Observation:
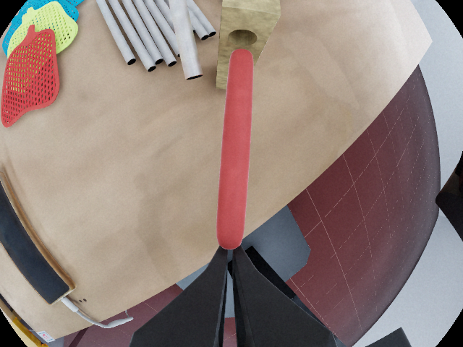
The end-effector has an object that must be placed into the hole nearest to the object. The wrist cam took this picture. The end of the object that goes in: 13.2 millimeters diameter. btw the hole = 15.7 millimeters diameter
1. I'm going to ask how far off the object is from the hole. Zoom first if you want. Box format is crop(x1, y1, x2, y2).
crop(180, 0, 330, 150)
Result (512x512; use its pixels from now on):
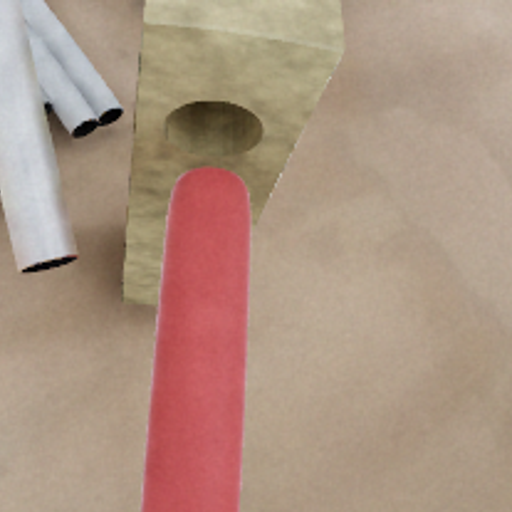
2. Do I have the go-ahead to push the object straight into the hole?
No. Tilt the object's back end 4 deg away from the viewer, pivoting on its leading end. Move the object 5.5 mm toward the viewer. Then slide it straight in.
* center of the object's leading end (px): x=211, y=185
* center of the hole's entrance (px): x=213, y=130
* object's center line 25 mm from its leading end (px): x=202, y=320
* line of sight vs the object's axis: 54 deg
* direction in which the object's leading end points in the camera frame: [0.07, -1.00, -0.01]
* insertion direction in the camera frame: [0.05, -1.00, -0.08]
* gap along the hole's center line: 7.7 mm
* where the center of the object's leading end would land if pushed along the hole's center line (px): x=212, y=149
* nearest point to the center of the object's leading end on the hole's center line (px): x=211, y=167
